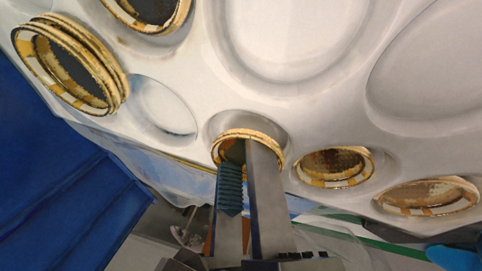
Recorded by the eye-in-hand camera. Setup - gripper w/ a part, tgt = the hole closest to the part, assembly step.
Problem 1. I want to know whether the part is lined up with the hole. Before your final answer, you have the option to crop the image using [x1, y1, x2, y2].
[140, 60, 330, 250]
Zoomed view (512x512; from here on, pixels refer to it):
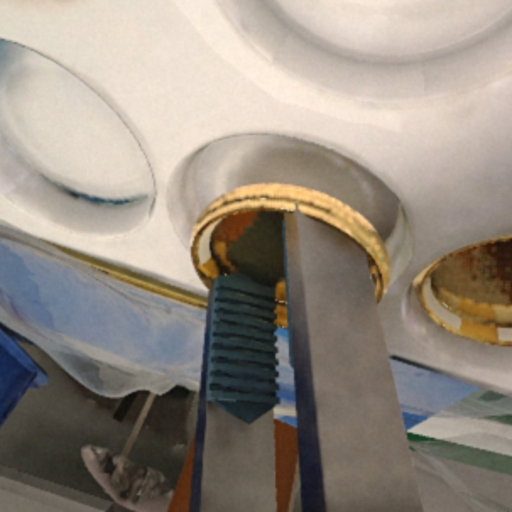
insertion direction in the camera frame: [0.25, -0.66, 0.71]
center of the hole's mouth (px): x=282, y=235
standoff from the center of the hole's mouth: 3.8 mm
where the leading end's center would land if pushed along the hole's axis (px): x=291, y=245
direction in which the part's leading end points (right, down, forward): [0.23, -0.66, 0.71]
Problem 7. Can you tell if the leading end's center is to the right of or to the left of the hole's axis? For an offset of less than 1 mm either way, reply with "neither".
right
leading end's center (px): x=289, y=253
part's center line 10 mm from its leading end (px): x=283, y=276
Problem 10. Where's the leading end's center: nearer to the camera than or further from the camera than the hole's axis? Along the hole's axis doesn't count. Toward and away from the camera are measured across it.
further
